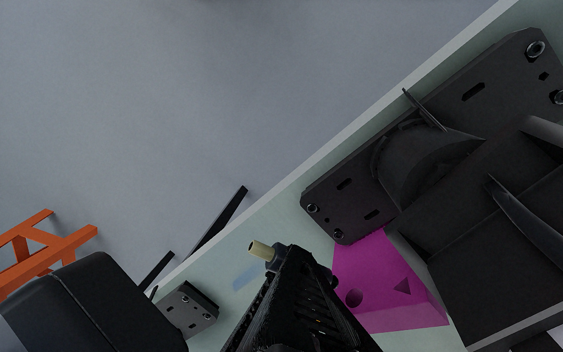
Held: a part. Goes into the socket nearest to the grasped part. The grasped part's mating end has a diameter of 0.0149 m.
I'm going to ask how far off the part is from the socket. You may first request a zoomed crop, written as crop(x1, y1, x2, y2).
crop(290, 252, 390, 352)
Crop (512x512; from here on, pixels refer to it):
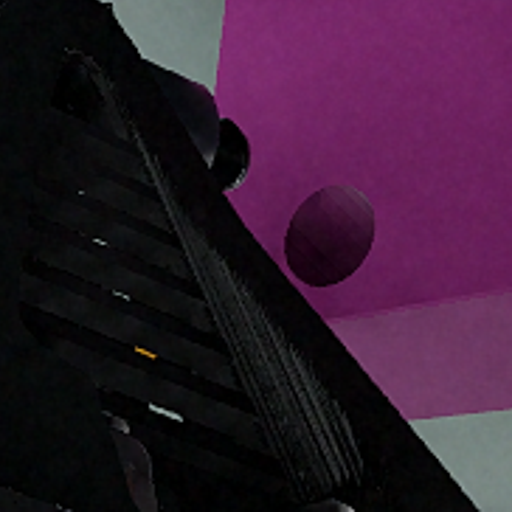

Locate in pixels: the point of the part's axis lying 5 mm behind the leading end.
[203, 147]

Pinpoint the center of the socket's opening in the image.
[328, 234]

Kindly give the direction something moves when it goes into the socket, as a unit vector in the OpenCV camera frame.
[0.67, 0.71, 0.19]

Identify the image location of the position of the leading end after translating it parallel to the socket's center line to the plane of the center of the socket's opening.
[357, 284]

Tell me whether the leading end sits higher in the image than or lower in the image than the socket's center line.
lower

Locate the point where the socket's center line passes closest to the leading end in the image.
[210, 116]

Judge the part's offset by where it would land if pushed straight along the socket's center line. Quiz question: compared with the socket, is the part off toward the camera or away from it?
Toward it

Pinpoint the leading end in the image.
[232, 160]

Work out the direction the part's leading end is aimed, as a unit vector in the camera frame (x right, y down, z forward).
[0.84, 0.47, 0.26]

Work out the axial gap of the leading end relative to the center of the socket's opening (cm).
2.8 cm

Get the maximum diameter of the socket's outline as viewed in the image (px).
108 px

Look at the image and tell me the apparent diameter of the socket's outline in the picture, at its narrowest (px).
83 px
